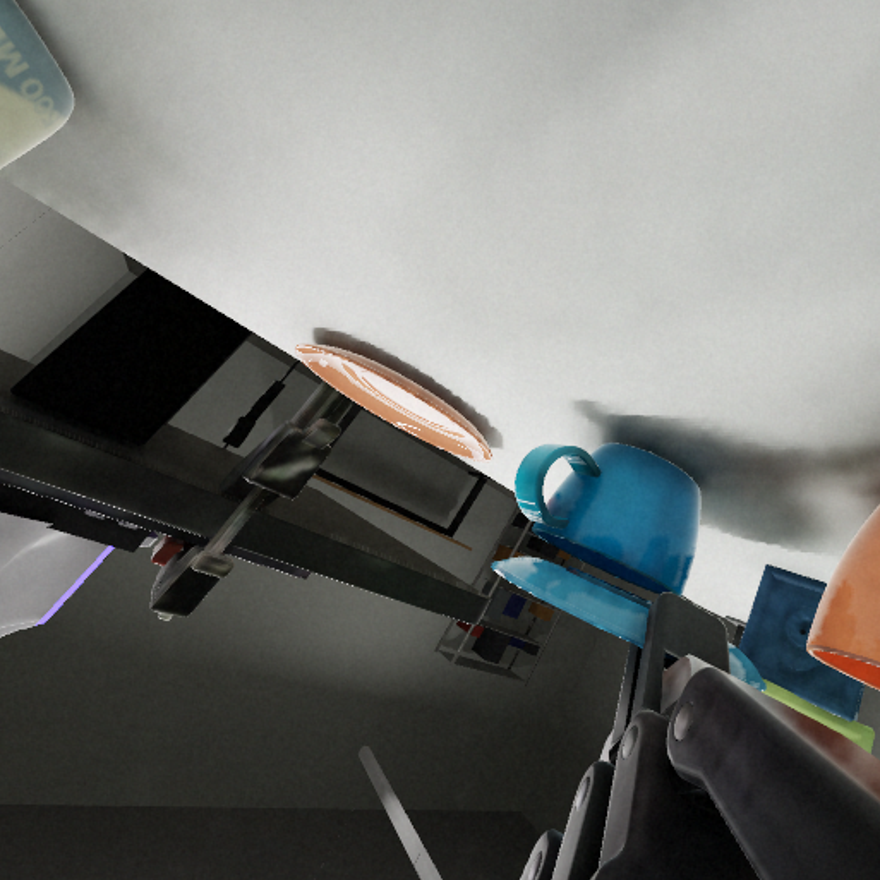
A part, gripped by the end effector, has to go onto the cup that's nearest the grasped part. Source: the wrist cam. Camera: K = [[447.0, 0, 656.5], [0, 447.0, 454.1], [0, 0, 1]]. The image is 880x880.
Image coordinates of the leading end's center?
x=637, y=596
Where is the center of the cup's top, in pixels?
x=605, y=565
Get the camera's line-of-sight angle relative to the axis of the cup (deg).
85.2°
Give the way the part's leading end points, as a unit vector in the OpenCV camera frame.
[0.39, -0.88, 0.28]
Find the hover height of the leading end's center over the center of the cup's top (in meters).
0.0052 m
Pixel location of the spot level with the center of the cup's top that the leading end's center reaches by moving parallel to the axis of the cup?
x=643, y=582
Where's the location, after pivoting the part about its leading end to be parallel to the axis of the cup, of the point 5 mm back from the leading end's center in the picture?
x=631, y=610
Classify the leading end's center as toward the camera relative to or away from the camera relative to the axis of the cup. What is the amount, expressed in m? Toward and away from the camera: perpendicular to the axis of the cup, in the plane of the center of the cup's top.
Unclear from this view: probably between 0.0110 m toward and 0.0150 m away. I'd look again from closer, or from another side.
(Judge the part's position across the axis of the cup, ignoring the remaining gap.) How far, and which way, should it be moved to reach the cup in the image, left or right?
14.8 mm left
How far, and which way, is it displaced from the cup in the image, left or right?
14.8 mm right
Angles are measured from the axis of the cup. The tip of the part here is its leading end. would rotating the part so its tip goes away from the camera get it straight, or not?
yes
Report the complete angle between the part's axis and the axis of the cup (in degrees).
3.8°
